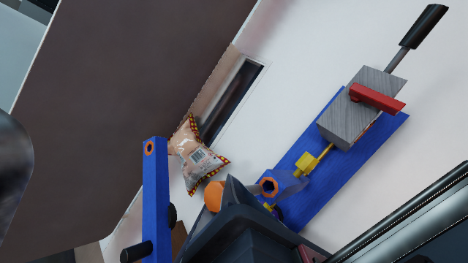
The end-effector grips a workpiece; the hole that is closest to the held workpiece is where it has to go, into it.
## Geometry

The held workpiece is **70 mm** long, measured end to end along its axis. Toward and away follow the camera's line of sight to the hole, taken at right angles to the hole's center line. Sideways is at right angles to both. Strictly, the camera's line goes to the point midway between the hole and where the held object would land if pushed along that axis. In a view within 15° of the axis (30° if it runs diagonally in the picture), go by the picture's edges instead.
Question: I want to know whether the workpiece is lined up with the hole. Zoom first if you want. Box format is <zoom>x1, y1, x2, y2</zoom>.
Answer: <zoom>210, 150, 310, 250</zoom>
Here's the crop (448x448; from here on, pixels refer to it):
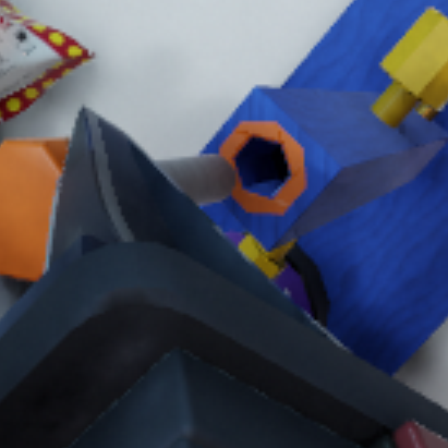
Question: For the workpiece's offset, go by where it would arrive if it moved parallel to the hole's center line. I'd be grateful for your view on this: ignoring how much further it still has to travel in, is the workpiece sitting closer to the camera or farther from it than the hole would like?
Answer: farther
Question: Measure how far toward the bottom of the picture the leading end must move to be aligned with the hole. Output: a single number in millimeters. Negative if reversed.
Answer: 0
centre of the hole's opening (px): [261, 166]
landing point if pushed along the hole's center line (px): [233, 173]
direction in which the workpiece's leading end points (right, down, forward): [0.57, 0.20, 0.79]
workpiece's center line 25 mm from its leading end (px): [168, 185]
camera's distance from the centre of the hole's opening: 18.3 cm
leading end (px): [224, 175]
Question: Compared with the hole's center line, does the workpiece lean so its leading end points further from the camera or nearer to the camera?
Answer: nearer
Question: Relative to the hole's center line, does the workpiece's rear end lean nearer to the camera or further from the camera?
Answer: further
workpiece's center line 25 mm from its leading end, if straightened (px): [176, 186]
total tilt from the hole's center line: 4°
